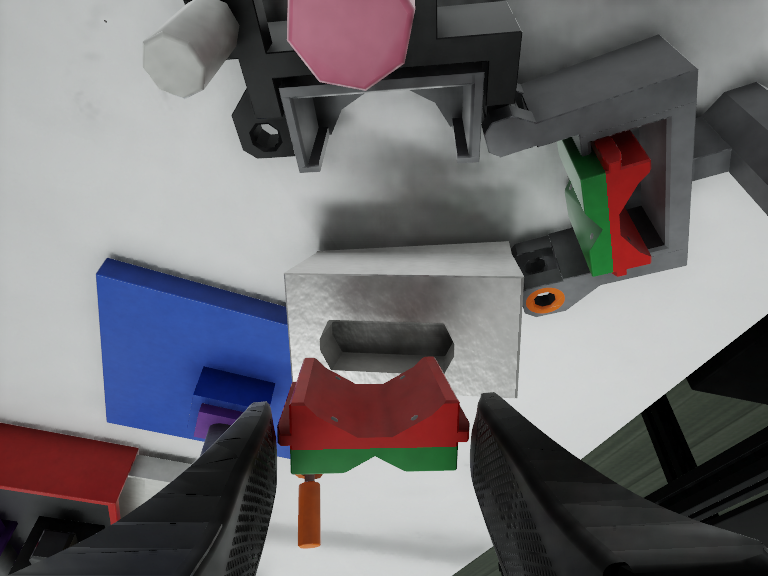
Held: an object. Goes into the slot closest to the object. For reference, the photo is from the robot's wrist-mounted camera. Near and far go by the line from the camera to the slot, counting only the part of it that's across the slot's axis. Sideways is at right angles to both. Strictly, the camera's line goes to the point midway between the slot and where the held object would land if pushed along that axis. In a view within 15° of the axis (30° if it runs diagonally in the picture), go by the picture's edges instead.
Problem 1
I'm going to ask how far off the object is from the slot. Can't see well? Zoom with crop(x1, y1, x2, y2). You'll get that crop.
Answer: crop(250, 250, 490, 490)
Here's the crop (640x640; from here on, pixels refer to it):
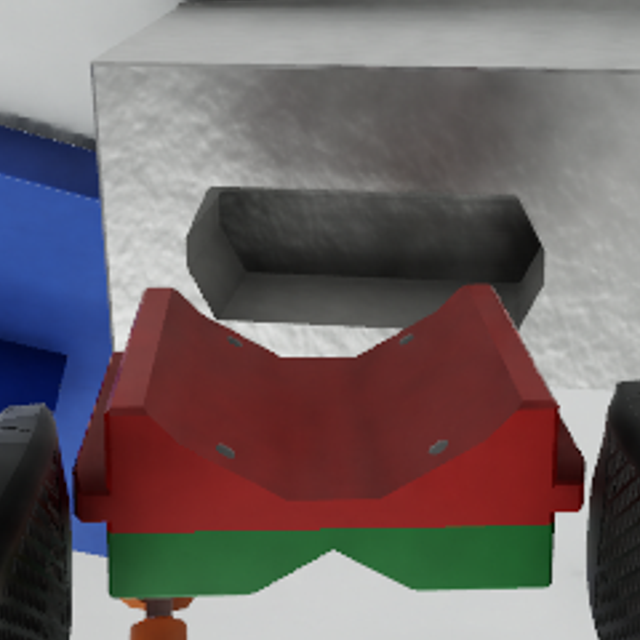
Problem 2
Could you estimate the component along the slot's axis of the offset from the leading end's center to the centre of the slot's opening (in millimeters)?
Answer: 23.1 mm
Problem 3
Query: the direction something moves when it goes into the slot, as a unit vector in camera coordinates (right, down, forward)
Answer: [0.16, -0.25, 0.95]
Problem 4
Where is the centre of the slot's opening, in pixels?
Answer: (361, 260)
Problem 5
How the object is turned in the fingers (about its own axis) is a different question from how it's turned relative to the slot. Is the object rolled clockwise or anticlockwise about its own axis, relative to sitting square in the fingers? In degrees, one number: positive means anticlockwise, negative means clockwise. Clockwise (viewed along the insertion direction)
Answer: -1
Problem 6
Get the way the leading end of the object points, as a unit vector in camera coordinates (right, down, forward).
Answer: [-0.07, -0.17, 0.98]
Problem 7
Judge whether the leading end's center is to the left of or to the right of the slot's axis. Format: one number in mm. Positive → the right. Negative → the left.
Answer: -0.1
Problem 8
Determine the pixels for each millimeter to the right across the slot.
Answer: 7.3
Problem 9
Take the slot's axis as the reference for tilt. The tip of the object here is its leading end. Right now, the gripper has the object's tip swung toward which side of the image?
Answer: Left
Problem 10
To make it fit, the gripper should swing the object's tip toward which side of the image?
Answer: Right
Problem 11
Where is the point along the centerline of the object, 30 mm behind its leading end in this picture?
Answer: (331, 473)
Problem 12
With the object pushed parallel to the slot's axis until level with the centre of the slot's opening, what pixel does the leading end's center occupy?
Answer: (350, 284)
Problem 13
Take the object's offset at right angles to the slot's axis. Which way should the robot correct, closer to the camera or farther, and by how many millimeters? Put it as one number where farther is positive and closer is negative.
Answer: -4.0 mm
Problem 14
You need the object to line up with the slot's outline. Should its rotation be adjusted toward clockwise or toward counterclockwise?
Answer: It should be adjusted toward counterclockwise.
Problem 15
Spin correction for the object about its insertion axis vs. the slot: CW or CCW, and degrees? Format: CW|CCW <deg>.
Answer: CCW 2
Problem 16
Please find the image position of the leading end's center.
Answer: (319, 359)
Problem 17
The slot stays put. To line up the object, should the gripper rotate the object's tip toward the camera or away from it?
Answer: Rotate the tip 9° toward the camera.
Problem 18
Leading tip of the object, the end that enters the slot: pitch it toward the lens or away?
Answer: Toward the lens
